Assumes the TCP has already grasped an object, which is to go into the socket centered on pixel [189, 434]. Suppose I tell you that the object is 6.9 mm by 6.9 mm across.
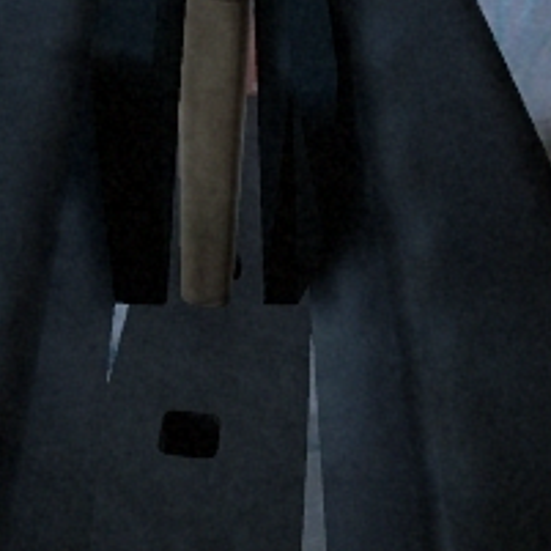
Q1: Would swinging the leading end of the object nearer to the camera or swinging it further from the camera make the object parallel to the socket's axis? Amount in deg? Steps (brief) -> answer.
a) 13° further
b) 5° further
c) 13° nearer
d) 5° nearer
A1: If it were straight, the object would be seen about 42° from end-on
It's seen about 29° from end-on
Its rear end leans 42 - 29 = 13° nearer to the camera, so its leading end points further from the camera
Answer: c
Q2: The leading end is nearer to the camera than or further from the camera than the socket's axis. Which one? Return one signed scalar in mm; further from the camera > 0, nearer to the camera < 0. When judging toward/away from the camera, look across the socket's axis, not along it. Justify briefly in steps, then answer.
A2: Leading end at (207, 292), socket at (189, 434)
Gap along the axis ≈ 9.7 mm
Pushed straight in, it lands at (206, 332)
Its miss has a component of 101.3 px further from the camera
Scale that way ≈ 5.3 px/mm
Offset = 101.3 / 5.3 = 19.1 mm
Answer: 19.1
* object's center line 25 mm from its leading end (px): (210, 195)
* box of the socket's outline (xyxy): [155, 408, 222, 460]
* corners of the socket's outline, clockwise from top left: (164, 408), (222, 414), (216, 460), (155, 453)
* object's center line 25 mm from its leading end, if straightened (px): (211, 162)
